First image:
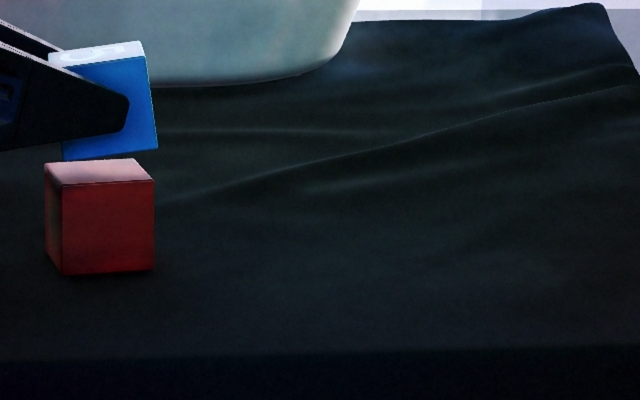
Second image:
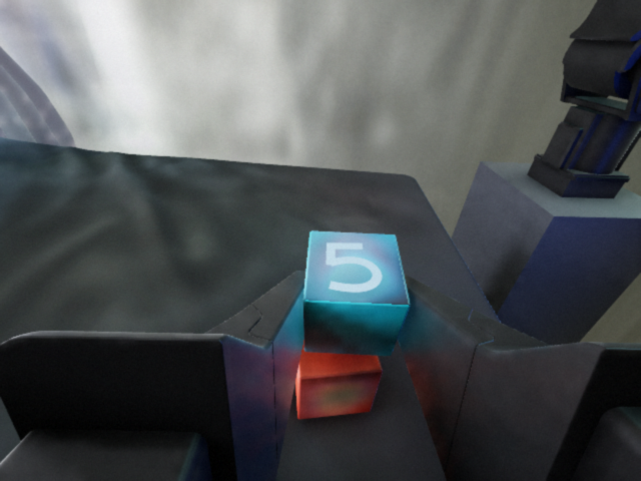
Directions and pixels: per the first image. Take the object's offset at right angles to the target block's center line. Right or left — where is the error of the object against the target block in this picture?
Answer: Right
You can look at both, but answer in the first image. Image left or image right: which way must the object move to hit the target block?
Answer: Image left
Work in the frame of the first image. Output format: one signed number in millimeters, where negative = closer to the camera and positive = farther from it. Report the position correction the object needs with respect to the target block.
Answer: 3.4
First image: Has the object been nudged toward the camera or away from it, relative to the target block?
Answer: Toward it
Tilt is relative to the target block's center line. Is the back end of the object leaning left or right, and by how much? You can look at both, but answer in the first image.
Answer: Left, 8°
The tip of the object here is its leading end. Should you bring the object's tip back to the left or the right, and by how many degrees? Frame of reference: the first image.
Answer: The left, 8°
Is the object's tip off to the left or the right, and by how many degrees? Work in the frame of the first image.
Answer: The right, 8°
